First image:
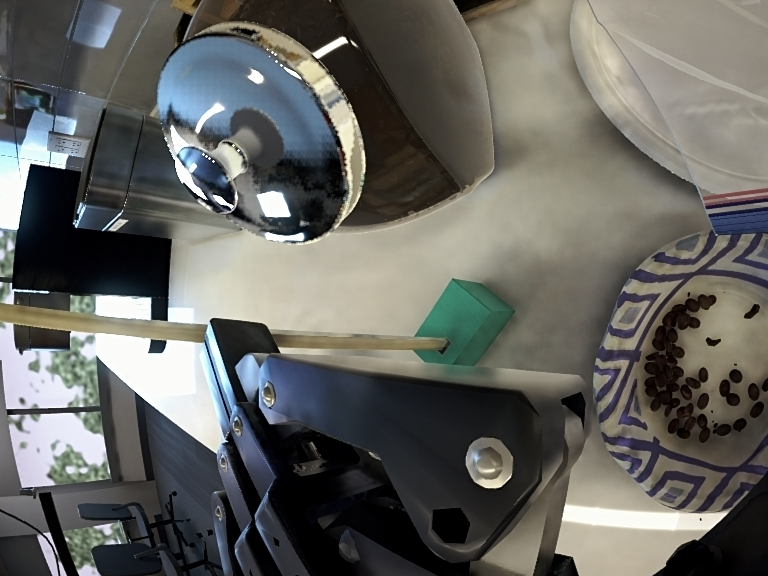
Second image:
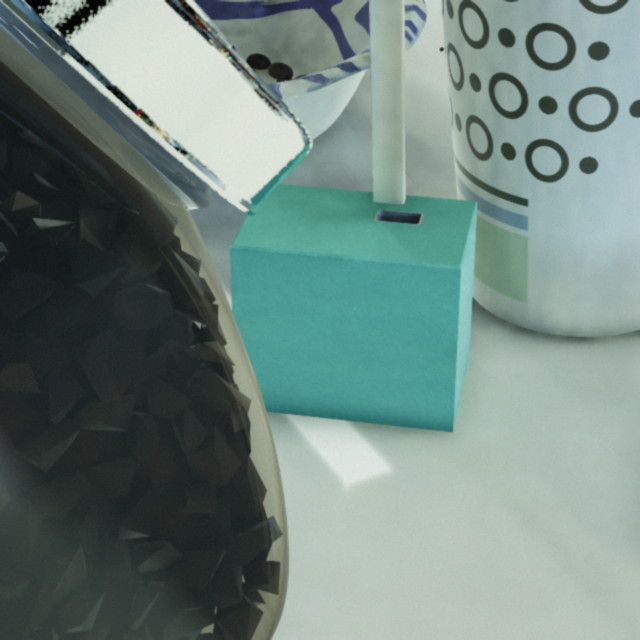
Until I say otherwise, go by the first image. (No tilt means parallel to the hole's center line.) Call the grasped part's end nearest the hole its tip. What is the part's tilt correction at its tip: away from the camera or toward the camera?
The tip needs 4° away from the camera.

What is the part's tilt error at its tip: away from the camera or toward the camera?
The tip is off by 4° toward the camera.

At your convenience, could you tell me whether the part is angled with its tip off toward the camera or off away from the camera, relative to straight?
Toward

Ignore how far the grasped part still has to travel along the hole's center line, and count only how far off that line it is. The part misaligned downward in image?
No

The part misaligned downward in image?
No

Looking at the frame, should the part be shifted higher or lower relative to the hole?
Lower

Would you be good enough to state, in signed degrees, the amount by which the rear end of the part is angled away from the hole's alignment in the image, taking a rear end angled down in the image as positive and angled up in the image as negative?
-5°

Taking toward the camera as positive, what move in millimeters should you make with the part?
-2.1 mm

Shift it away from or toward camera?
Away

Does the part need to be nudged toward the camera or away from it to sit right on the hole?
Away from it
